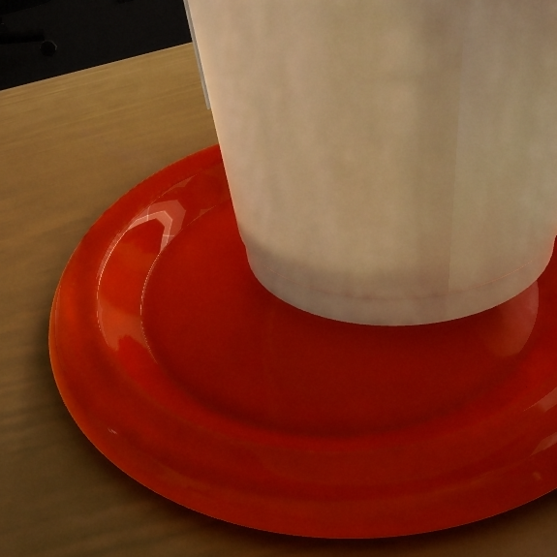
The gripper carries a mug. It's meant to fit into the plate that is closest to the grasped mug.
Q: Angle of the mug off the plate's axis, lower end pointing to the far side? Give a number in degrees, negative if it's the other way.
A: -4.5

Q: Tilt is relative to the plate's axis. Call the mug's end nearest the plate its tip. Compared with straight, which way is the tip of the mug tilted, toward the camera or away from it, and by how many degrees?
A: Toward the camera, 4.5°

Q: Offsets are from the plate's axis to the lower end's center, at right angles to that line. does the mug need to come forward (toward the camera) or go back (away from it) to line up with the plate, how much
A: back, 2.4 mm

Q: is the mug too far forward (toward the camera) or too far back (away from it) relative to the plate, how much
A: too far forward, 2.4 mm
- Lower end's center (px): (391, 236)
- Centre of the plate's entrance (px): (326, 250)
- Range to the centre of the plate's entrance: 16.7 cm
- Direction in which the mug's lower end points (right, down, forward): [0.18, 0.81, 0.56]
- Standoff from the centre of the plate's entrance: 5.3 mm
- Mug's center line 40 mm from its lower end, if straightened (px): (391, 64)
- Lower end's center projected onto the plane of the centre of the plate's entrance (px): (391, 254)
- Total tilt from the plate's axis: 4.5°
